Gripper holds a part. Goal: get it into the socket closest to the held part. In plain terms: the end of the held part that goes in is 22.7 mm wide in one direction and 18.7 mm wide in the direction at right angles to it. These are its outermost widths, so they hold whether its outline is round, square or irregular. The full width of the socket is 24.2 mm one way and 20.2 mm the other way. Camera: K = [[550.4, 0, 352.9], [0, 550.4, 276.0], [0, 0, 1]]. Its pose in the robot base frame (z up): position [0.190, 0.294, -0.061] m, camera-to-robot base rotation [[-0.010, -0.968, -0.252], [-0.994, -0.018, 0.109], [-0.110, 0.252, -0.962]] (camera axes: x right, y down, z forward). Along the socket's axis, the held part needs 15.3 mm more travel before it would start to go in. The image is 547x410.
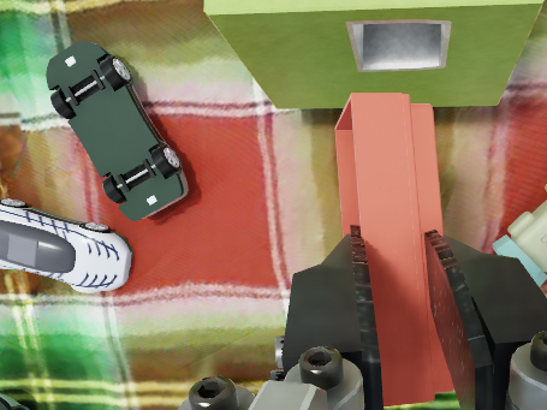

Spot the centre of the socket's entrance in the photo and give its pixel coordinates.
(399, 48)

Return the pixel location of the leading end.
(380, 111)

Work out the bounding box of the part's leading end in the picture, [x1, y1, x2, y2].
[336, 92, 429, 127]

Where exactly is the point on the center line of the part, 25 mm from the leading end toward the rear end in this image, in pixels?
(388, 216)

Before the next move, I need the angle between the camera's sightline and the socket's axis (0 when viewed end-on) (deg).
66

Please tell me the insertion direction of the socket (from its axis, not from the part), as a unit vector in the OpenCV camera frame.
[0.02, -1.00, 0.03]

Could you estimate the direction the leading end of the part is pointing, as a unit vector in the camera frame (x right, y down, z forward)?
[-0.07, -1.00, 0.06]

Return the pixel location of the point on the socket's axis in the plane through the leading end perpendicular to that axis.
(398, 111)

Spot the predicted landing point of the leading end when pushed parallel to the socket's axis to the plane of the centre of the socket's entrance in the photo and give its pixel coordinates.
(382, 47)

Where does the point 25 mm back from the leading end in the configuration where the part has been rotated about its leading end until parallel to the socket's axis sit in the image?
(378, 216)

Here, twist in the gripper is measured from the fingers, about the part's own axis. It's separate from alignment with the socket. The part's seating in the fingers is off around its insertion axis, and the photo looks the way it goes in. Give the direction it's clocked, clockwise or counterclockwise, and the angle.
clockwise, 11°

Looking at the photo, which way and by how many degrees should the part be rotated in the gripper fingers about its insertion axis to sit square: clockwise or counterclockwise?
counterclockwise, 11°

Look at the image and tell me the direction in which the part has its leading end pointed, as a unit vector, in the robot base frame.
[0.95, 0.10, -0.30]

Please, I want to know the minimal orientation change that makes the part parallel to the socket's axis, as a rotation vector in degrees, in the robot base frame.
[-2, -1, -5]

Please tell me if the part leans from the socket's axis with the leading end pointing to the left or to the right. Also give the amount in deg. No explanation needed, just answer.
6° left

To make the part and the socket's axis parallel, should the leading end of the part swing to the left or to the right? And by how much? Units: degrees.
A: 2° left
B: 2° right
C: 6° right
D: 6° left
C

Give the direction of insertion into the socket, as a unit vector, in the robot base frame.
[0.96, 0.00, -0.28]

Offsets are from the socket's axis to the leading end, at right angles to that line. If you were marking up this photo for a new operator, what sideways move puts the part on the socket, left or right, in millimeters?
Right, 4.2 mm

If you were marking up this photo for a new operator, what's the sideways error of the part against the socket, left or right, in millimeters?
Left, 4.2 mm

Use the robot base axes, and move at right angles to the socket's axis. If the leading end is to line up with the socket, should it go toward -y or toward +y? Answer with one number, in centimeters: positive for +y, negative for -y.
-0.42

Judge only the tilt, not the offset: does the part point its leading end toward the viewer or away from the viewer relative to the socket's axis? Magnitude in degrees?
1° away

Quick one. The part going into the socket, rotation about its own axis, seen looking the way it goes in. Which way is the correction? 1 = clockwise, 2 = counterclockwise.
2

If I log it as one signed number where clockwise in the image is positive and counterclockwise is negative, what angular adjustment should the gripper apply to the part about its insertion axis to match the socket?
-17°

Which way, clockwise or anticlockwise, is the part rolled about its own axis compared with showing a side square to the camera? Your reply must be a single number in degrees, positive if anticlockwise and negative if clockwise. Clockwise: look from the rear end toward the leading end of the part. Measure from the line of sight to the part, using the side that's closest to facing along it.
-15
